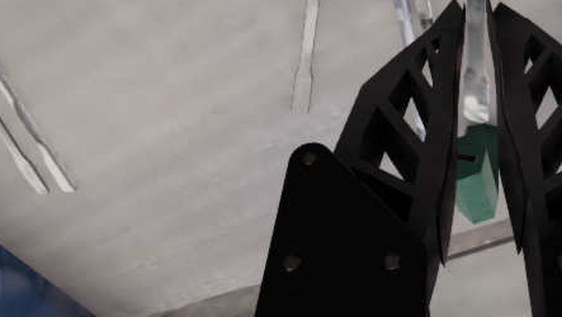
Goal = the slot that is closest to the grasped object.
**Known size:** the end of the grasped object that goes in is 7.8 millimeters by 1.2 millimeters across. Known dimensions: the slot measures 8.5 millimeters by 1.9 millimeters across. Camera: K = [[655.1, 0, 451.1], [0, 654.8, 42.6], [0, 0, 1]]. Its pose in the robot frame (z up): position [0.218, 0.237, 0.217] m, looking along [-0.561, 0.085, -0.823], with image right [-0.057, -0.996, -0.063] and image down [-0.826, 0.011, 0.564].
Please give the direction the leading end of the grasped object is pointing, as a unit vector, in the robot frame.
[-0.98, 0.04, -0.17]
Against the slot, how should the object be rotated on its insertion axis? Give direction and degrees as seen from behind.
Anticlockwise 5°
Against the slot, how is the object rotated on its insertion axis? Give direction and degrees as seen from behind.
Clockwise 5°
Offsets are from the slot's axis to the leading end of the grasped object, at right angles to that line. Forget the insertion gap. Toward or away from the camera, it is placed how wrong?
Too far away from the camera
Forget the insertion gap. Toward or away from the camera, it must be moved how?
Toward the camera
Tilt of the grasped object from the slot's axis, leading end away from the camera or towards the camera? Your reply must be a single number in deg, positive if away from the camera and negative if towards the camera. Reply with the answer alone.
-13
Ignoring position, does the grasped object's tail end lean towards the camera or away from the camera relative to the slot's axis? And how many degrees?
Away, 13°
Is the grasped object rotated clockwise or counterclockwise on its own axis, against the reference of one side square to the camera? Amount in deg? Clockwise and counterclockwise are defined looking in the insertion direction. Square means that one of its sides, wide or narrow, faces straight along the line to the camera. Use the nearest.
Clockwise, 18°
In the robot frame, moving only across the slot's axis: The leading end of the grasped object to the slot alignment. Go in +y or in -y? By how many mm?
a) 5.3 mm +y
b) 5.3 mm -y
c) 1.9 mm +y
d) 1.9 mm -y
a
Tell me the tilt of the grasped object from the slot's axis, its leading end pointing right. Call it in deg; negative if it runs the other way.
-10
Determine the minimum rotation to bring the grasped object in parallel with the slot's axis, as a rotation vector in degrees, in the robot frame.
[-2, -15, 6]
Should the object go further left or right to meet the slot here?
left
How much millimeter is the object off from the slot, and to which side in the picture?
7.4 mm to the right
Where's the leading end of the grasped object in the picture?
(475, 120)
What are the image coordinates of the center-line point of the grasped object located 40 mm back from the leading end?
(476, 25)
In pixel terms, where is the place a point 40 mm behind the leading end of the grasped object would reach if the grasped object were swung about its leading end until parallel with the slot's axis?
(459, 57)
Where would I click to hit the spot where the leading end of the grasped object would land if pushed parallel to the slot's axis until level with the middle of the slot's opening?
(479, 133)
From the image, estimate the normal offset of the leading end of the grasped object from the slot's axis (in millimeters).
9.7 mm
